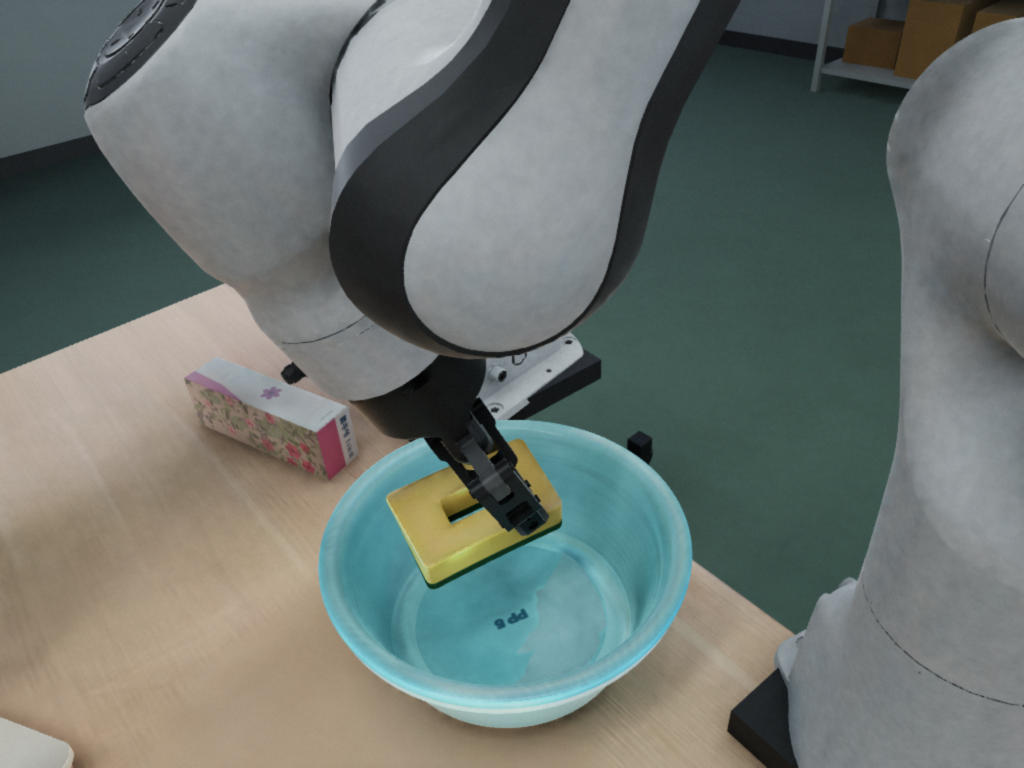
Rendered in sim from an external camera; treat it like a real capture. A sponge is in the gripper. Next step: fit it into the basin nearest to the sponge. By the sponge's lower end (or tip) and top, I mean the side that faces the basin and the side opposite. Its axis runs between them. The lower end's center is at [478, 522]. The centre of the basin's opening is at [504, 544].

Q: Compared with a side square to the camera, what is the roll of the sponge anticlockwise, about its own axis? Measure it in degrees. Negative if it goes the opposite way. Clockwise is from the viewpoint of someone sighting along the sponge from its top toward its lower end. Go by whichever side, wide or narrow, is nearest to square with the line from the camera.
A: +14.9
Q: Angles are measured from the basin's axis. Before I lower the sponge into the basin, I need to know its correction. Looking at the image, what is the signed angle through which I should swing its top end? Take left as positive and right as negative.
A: -3.3°
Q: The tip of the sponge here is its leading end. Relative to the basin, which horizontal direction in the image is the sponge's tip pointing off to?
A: Right
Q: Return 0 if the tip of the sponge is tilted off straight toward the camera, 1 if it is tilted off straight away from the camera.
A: 1
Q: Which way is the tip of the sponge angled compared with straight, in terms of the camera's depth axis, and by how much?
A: Away from the camera, 8.5°
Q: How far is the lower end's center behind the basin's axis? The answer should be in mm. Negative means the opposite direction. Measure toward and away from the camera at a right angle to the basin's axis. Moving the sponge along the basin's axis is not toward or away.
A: +12.8
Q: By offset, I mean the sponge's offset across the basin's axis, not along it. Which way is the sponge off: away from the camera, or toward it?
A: away
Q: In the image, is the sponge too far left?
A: Yes
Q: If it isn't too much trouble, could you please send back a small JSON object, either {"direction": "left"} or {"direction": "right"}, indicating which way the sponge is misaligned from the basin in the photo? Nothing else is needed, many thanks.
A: {"direction": "left"}
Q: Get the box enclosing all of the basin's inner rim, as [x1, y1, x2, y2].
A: [346, 442, 664, 688]
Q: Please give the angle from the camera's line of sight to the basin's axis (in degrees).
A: 42.4°
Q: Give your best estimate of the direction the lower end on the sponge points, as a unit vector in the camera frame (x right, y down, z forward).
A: [0.10, 0.70, 0.70]
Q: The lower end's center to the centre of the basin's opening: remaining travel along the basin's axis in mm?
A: 10.1 mm
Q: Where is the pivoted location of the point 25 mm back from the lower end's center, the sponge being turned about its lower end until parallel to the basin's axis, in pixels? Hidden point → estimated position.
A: [475, 496]
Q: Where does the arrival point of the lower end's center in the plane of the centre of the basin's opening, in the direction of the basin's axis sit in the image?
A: [480, 533]
